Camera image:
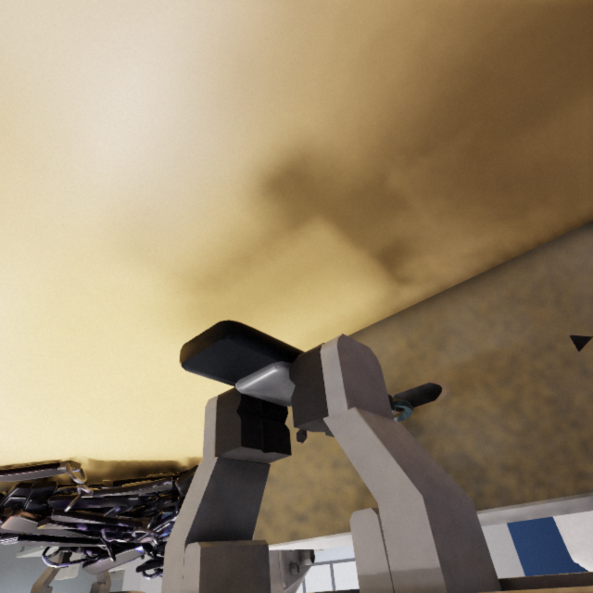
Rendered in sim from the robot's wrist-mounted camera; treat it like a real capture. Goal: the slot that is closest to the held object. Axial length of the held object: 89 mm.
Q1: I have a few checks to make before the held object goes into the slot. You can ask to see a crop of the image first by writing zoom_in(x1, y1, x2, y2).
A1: zoom_in(360, 360, 480, 480)
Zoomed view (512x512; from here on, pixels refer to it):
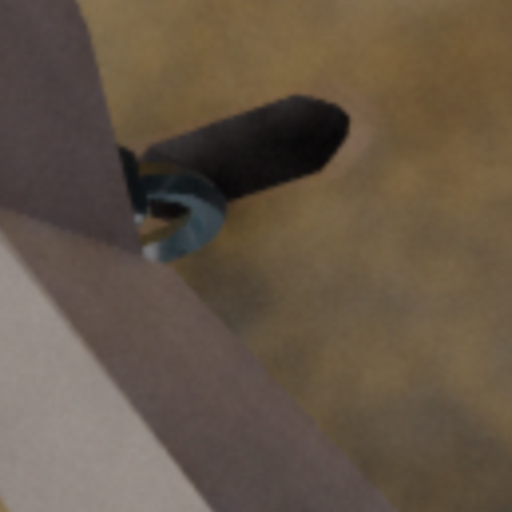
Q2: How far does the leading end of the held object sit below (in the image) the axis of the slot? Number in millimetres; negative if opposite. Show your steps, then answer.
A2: Leading end at (163, 251), slot at (231, 158)
Gap along the axis ≈ 2.3 mm
Pushed straight in, it lands at (175, 257)
Its miss has a component of 113.8 px down in the image
Scale that way ≈ 11.69 px/mm
Offset = 113.8 / 11.69 = 9.7 mm
Answer: 9.7
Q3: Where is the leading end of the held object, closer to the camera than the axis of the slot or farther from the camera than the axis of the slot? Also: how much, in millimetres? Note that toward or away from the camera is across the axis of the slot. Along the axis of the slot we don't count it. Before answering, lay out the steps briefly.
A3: Leading end at (163, 251), slot at (231, 158)
Gap along the axis ≈ 2.3 mm
Pushed straight in, it lands at (175, 257)
Its miss has a component of 13.3 px farther from the camera
Scale that way ≈ 10.85 px/mm
Offset = 13.3 / 10.85 = 1.2 mm
Answer: farther, 1.2 mm
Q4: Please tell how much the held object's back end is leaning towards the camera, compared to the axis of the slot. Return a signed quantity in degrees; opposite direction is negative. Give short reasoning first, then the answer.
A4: If it were straight, the held object would be seen about 30° from end-on
It's seen about 29° from end-on
Its back end leans 30 - 29 = 1° closer to the camera, so its leading end points farther from the camera
Answer: 1
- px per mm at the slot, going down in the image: 11.6
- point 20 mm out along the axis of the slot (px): (115, 96)
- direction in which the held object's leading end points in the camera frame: [0.65, 0.39, 0.65]
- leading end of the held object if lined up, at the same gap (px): (219, 151)
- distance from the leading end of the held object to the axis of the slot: 9.8 mm
